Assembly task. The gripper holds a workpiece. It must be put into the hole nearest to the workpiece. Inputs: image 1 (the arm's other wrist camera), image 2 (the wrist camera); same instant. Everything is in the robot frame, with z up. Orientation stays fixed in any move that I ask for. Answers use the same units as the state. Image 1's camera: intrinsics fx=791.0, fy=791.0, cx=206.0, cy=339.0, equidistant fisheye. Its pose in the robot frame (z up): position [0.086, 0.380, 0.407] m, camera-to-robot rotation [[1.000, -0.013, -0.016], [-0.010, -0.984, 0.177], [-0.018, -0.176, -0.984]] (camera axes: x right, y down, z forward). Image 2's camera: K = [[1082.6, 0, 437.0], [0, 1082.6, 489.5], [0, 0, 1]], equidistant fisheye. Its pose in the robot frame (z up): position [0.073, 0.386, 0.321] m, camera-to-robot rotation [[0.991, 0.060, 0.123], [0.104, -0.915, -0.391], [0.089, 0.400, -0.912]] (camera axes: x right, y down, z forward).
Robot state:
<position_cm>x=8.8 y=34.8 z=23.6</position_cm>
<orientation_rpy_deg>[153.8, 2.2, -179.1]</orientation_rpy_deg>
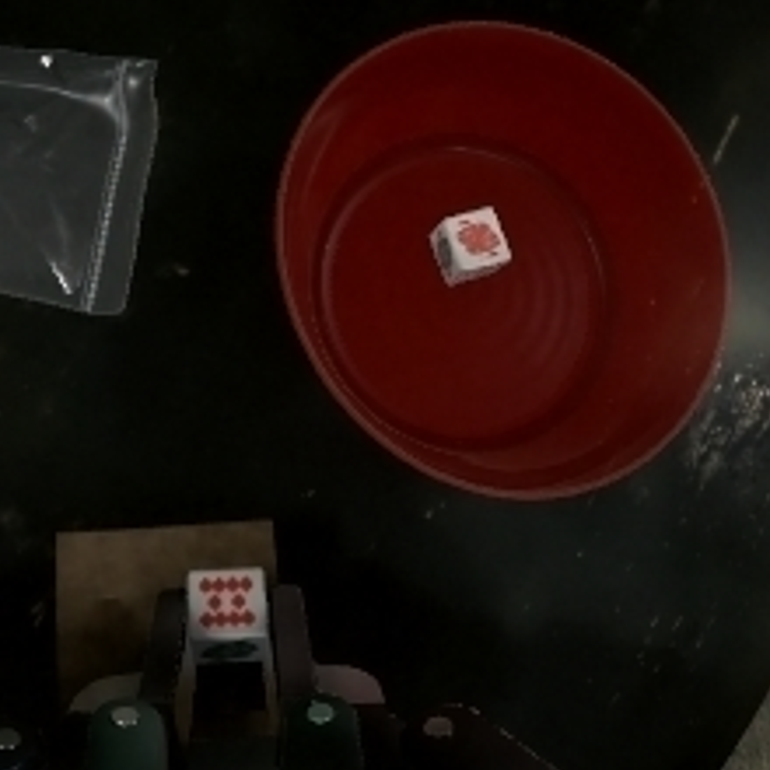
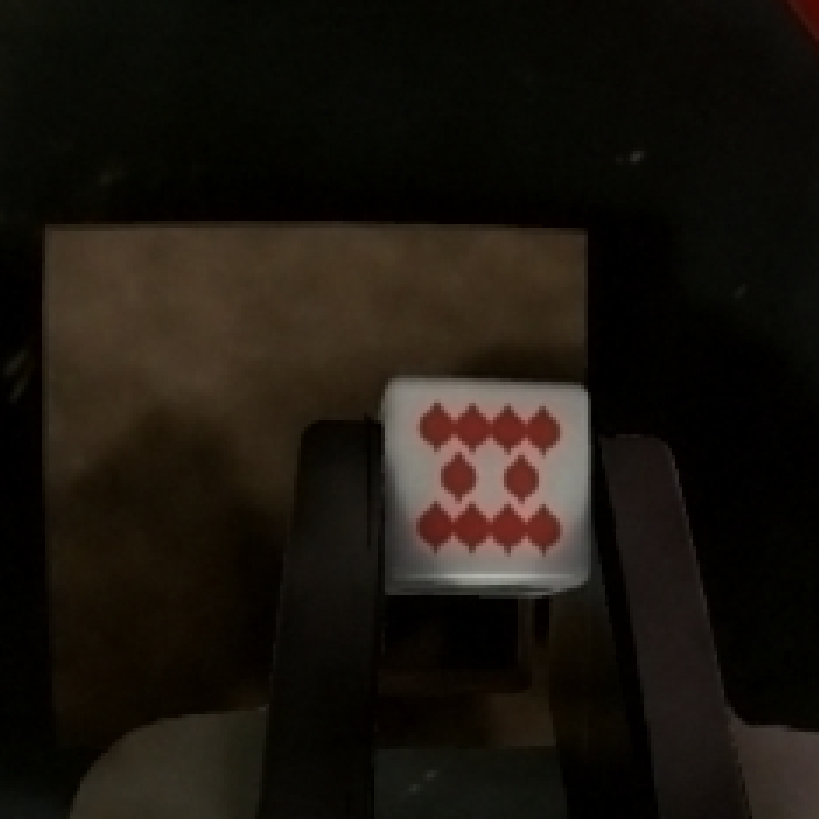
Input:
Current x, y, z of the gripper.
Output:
x=8.8 y=34.8 z=23.6

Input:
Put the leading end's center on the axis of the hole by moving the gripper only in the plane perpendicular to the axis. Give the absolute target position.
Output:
x=8.7 y=33.9 z=23.9

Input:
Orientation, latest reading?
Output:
[153.8, 2.2, -179.1]
